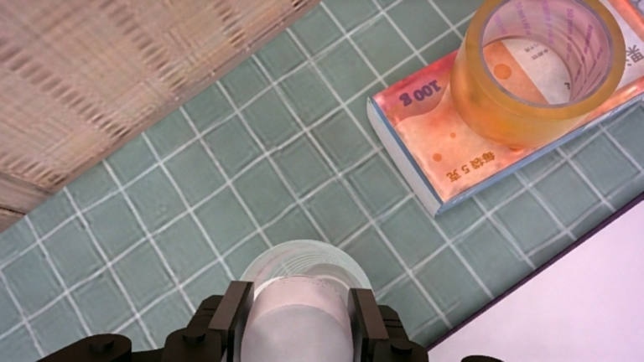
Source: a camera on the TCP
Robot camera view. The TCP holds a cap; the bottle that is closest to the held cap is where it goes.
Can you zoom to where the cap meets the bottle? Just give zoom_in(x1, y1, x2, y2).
zoom_in(180, 142, 400, 362)
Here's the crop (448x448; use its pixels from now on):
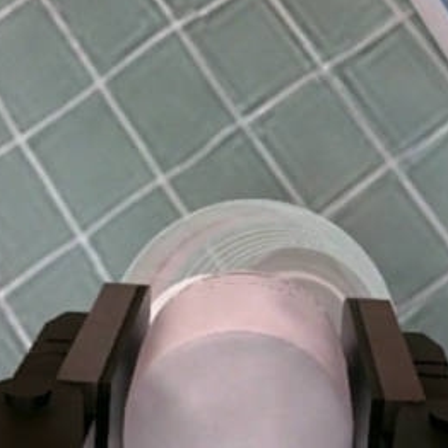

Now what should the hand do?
Swing the cap's rear end 4 degrees left and 24 degrees up in the image, pivoting on its leading end. Shift the cap 5.6 mm left and 1.0 mm up in the image. Then push it straight on.

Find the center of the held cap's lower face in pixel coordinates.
[242, 364]

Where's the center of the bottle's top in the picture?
[212, 356]

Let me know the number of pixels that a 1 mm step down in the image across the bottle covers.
6.5

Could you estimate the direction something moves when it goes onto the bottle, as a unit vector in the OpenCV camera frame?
[0.07, 0.23, 0.97]

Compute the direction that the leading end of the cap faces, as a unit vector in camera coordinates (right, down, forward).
[-0.02, -0.18, 0.98]

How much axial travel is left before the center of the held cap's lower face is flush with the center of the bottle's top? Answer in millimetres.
Hard to tell when looking along the axis: about 0 to 16 mm. A side view would settle it.

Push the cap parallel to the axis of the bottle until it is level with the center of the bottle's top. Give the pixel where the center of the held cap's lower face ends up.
[247, 362]
